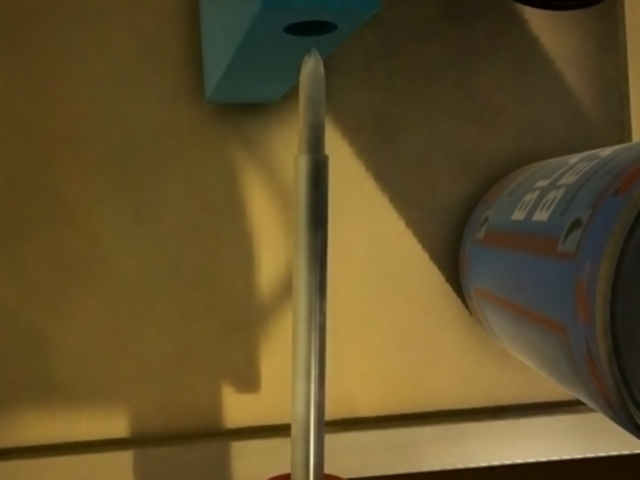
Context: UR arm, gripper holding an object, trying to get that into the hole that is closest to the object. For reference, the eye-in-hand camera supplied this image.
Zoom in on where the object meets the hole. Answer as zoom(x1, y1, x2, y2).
zoom(210, 0, 470, 260)
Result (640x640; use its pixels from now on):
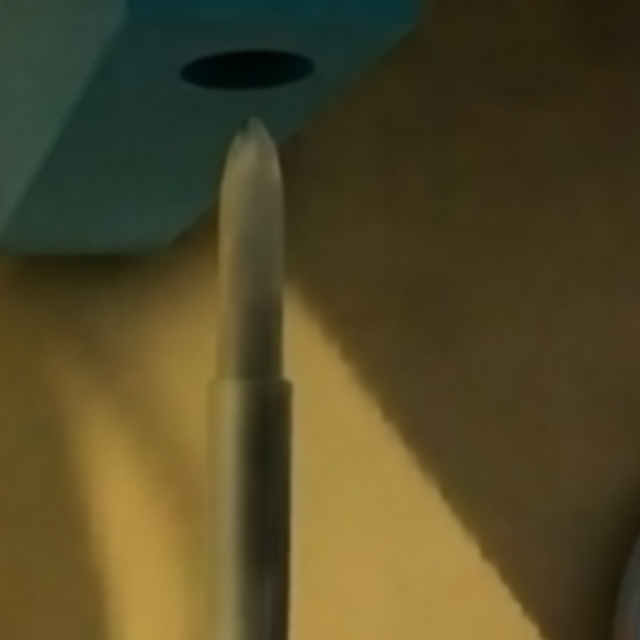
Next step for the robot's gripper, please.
Tilt the object's back end 4 degrees right and 4 degrees toward the camera, pivoting on its leading end. Move the object 4.5 mm away from the camera. Then push it straight in.
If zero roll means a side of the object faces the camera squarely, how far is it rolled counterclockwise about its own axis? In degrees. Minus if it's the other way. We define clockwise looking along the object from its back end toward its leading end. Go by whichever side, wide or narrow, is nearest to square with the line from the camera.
-16
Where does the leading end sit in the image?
x=252, y=117
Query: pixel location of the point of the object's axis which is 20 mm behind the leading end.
x=250, y=356
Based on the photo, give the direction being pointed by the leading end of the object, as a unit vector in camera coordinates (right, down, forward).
[0.01, -0.99, -0.11]
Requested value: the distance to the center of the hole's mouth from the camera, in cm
14.6 cm
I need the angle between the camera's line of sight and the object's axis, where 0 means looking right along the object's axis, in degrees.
80
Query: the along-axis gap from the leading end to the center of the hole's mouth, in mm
5.2
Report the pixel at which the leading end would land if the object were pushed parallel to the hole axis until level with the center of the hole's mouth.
x=249, y=55
